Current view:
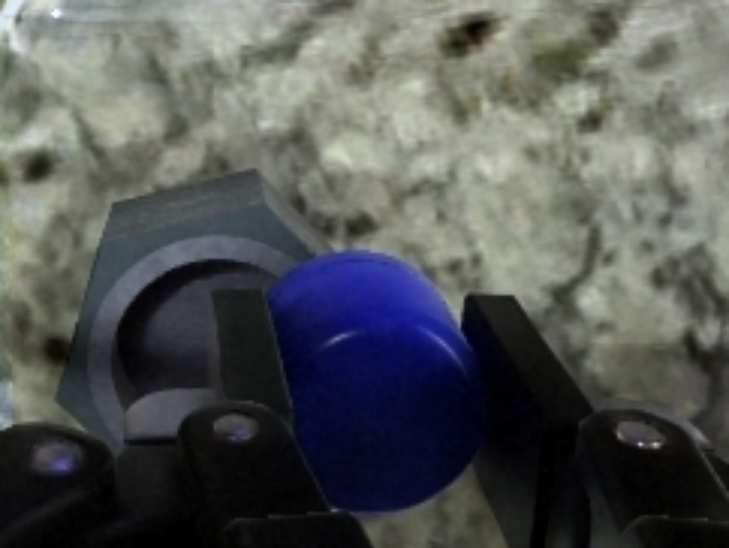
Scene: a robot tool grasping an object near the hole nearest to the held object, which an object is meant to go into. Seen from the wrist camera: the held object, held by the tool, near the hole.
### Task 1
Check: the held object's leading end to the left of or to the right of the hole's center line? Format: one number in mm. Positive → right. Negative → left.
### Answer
+20

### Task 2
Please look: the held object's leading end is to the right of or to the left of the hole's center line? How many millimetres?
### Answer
right, 20 mm

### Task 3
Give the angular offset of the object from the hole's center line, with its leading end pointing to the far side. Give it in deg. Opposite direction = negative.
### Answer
-7

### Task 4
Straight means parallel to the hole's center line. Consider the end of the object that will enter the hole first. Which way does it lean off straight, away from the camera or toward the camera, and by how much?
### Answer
Toward the camera, 7°

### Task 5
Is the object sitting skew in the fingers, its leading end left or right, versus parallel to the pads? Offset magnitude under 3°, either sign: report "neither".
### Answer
neither
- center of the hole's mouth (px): (217, 363)
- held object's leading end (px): (349, 347)
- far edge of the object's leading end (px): (368, 438)
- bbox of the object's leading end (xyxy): [245, 249, 453, 440]
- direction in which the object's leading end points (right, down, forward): [-0.02, -0.26, 0.97]
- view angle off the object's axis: 27°
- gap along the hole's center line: 4 mm
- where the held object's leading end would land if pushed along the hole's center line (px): (346, 339)
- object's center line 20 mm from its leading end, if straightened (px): (370, 398)
